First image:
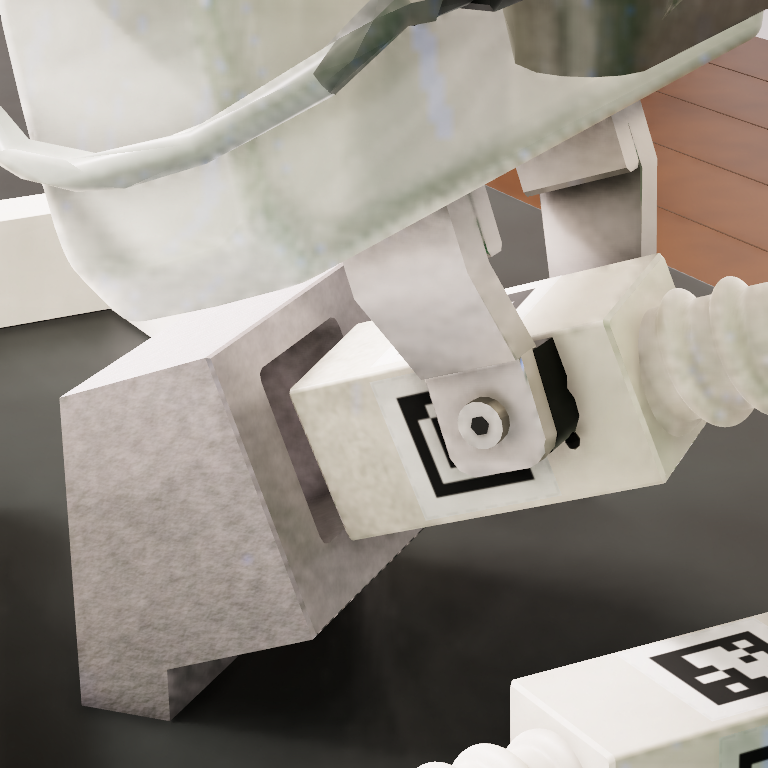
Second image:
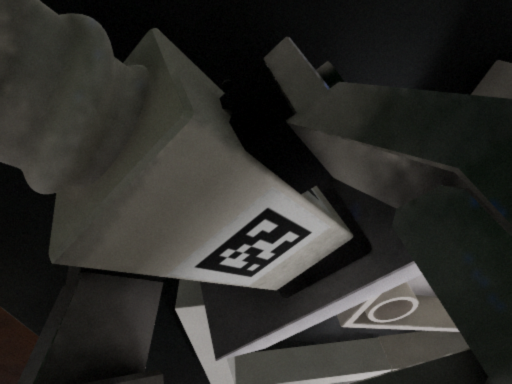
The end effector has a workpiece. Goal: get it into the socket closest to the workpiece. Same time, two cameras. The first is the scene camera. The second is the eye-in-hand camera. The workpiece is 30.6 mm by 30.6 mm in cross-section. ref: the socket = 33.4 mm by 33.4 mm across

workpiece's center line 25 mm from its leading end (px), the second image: (247,203)
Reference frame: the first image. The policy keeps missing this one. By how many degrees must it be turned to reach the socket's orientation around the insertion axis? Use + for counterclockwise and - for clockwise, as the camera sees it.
-5°
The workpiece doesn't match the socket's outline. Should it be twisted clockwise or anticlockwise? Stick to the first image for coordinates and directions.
clockwise
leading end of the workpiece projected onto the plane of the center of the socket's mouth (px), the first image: (337,434)
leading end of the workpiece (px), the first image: (352,430)
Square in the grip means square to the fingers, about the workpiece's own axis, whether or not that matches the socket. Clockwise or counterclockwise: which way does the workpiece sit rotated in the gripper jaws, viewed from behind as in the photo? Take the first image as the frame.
Counterclockwise
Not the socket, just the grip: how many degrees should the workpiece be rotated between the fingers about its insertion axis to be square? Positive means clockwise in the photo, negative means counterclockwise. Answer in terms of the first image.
8°
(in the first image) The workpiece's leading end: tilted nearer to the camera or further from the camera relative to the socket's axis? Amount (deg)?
3° further
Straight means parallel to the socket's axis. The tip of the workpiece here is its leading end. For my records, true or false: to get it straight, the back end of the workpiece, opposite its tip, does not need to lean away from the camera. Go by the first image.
False
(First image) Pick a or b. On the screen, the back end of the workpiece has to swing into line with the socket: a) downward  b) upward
b
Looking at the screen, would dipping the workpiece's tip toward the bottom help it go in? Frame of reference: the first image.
Yes
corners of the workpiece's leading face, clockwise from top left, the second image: (243,219), (304,169), (355,237), (276,291)
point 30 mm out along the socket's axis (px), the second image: (246,208)
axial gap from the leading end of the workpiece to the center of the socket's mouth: 3.1 mm
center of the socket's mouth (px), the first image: (329,427)
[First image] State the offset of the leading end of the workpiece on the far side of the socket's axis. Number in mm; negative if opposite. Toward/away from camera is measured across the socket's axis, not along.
2.3
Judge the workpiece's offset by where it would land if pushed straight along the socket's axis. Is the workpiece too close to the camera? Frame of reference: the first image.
No.
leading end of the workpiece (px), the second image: (291,226)
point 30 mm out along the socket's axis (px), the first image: (476,391)
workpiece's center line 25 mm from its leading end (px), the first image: (472,405)
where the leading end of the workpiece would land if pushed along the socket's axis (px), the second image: (295,228)
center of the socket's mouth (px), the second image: (302,230)
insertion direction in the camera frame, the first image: [-0.86, 0.22, 0.46]
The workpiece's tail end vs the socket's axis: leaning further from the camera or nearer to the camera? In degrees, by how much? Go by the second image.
1° nearer
